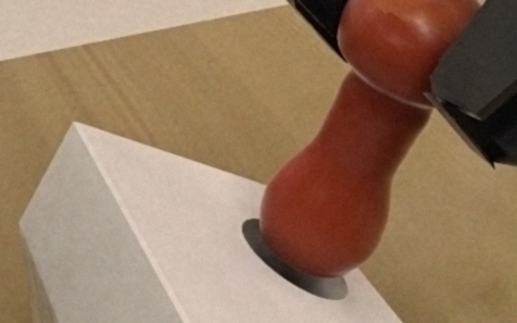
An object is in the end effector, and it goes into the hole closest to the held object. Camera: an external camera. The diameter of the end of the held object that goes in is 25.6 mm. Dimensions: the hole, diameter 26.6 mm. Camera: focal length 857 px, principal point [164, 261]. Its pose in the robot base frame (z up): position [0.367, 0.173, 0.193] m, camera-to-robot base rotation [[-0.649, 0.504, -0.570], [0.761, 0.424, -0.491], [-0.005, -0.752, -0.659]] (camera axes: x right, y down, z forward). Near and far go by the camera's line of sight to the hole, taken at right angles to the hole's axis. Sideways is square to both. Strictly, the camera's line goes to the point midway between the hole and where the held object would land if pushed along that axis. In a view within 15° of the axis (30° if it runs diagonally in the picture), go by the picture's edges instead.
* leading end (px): [307, 242]
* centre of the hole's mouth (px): [295, 257]
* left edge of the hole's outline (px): [244, 221]
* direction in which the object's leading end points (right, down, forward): [-0.30, 0.72, 0.62]
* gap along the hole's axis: 4.3 mm
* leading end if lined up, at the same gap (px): [306, 242]
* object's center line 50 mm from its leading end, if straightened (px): [459, 34]
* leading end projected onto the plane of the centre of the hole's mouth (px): [295, 258]
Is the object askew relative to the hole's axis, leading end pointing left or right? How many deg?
right, 6 deg
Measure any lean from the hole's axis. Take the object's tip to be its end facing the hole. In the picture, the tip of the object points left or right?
right
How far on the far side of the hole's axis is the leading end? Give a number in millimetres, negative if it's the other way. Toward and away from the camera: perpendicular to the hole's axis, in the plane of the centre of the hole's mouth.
-0.1
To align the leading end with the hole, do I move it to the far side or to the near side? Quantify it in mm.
far side, 0.1 mm
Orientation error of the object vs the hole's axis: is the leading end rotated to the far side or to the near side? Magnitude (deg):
far side, 15 deg
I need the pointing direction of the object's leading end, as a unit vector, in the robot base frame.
[0.20, -0.23, -0.95]
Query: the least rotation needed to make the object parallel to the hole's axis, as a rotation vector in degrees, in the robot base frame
[-3, -15, 3]
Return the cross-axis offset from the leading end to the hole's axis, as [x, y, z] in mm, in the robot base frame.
[-0.1, -0.2, 0.0]
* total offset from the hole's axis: 0.2 mm
